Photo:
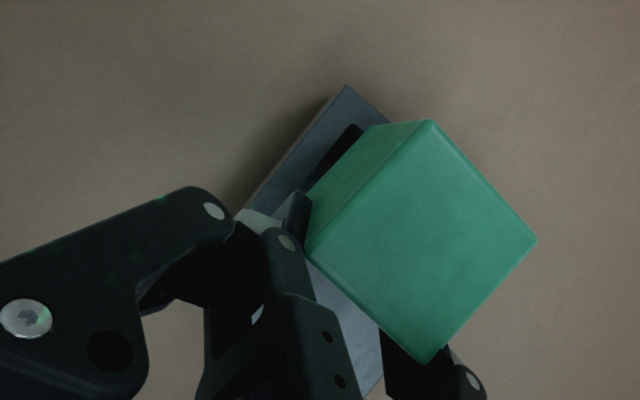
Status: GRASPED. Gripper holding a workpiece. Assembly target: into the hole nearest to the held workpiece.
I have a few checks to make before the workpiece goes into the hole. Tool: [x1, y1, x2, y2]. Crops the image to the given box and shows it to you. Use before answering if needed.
[190, 30, 530, 370]
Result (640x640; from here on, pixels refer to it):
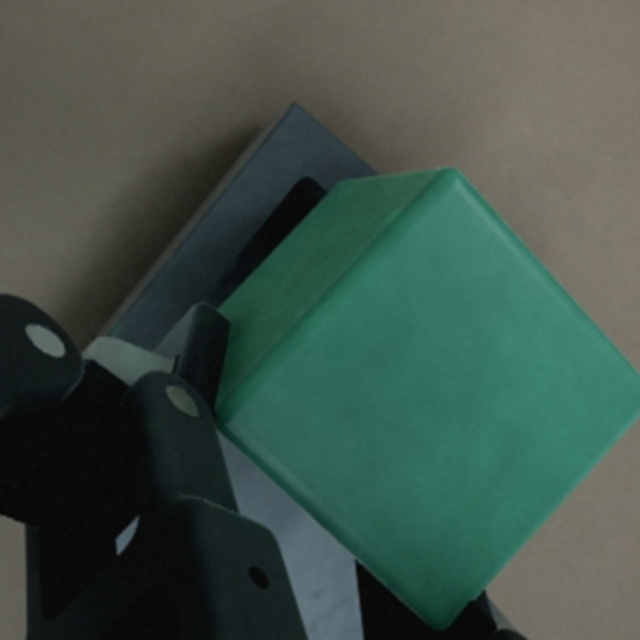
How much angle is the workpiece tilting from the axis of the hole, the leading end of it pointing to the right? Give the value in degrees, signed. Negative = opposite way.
-5
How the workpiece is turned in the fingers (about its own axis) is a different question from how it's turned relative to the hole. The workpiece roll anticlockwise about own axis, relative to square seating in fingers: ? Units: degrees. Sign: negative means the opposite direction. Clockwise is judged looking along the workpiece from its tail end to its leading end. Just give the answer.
-6
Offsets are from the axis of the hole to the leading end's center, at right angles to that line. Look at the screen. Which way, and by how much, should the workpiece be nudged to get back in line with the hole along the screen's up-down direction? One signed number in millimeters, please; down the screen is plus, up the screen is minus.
-0.9 mm
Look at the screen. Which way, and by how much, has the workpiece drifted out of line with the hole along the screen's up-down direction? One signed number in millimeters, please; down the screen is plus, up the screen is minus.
+0.9 mm
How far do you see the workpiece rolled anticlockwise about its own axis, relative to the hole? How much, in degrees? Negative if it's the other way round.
-5
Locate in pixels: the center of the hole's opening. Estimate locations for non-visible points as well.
[320, 343]
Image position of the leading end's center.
[340, 355]
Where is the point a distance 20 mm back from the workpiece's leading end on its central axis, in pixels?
[376, 372]
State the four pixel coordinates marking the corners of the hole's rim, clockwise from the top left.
[305, 172], [483, 323], [335, 505], [150, 363]
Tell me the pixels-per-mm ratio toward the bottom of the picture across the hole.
4.7
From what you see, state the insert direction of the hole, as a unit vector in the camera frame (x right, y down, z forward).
[-0.12, -0.12, 0.99]
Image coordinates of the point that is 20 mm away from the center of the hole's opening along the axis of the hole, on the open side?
[342, 358]
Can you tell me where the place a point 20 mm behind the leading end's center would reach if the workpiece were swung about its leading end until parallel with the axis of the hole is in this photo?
[366, 373]
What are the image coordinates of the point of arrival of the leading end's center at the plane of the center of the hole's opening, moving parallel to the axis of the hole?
[329, 347]
